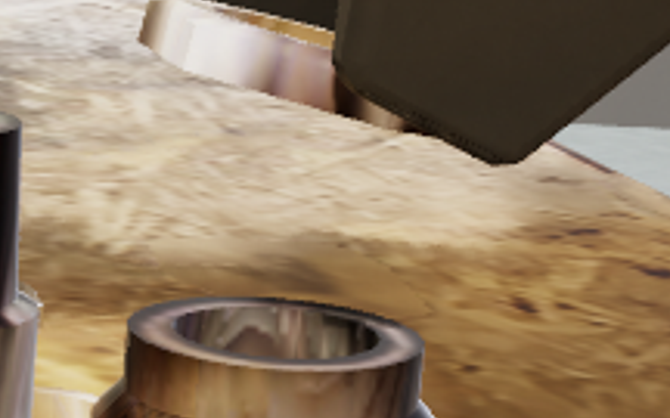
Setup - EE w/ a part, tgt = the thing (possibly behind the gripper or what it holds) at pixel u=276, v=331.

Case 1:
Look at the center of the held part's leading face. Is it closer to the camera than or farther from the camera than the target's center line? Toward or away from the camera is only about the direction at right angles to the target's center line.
Farther
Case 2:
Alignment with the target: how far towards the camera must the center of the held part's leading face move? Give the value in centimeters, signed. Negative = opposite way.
+0.43
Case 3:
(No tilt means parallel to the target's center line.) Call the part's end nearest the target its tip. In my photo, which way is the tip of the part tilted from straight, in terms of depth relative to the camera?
Toward the camera
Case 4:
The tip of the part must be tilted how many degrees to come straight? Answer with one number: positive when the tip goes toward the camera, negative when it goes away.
-4.1°
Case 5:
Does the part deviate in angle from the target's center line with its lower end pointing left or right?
Left
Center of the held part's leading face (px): x=325, y=96
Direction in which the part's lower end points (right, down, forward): [-0.27, 0.96, 0.07]
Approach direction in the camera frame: [-0.09, 0.98, 0.15]
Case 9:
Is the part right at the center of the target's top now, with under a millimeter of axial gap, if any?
No
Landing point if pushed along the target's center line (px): x=306, y=319
